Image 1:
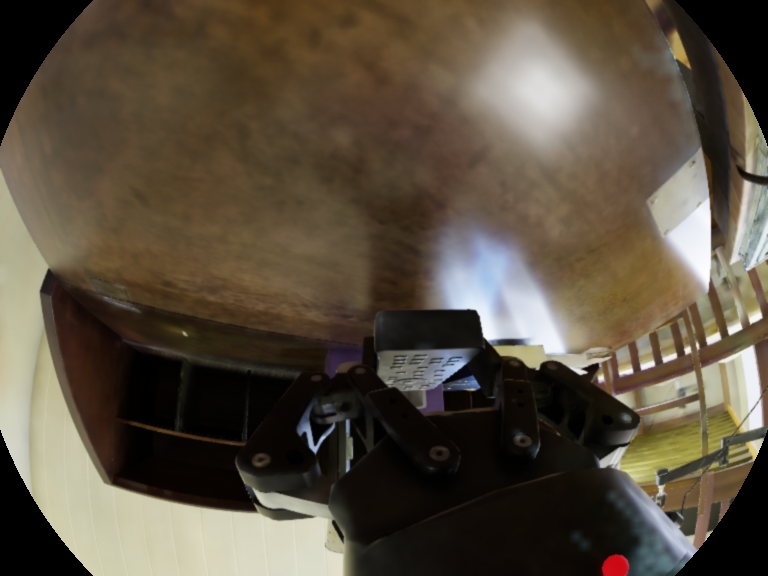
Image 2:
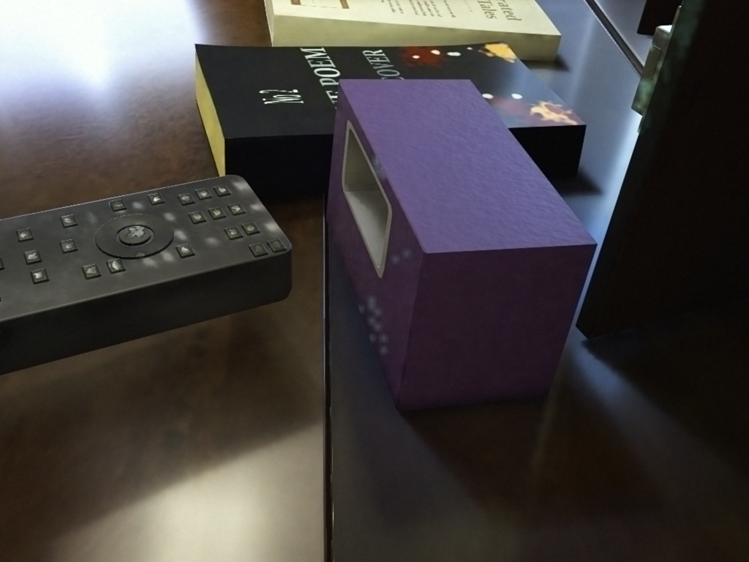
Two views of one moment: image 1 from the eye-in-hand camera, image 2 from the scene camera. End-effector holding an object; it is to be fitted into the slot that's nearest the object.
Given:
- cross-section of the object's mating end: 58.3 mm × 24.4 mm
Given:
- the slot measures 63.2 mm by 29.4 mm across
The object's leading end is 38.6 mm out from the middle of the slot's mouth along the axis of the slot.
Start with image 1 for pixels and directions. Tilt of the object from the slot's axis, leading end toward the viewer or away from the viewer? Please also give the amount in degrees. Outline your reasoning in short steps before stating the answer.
Leading end at (401, 379)
50 mm back along its center line: (409, 367)
If it were straight, that would be at (423, 370)
The difference has a component of 11.6 px toward the viewer
At about 1.16 px/mm, that's 11.6 / 1.16 = 10.0 mm
Its rear end leans asin(10.0 / 50) = 12° that way, so its leading end points away from the viewer
=> 12° away

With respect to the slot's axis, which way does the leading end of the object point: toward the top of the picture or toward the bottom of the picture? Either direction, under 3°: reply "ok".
down

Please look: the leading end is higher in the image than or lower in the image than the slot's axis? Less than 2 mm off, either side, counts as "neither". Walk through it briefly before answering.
Leading end at (401, 379), slot at (395, 394)
Gap along the axis ≈ 38.6 mm
Pushed straight in, it lands at (389, 384)
Its miss has a component of 11.3 px toward the top of the picture
Scale that way ≈ 0.91 px/mm
Offset = 11.3 / 0.91 = 12.4 mm
=> higher
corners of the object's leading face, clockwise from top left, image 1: (373, 368), (428, 367), (430, 389), (373, 391)
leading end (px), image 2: (267, 232)
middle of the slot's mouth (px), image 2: (364, 195)
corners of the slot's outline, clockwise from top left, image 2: (349, 124), (389, 207), (379, 273), (343, 186)
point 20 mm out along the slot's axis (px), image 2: (314, 197)
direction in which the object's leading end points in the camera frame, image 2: [0.89, -0.24, 0.40]
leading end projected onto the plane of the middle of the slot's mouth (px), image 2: (364, 228)

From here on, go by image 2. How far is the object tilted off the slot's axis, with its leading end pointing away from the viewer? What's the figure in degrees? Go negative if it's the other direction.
9
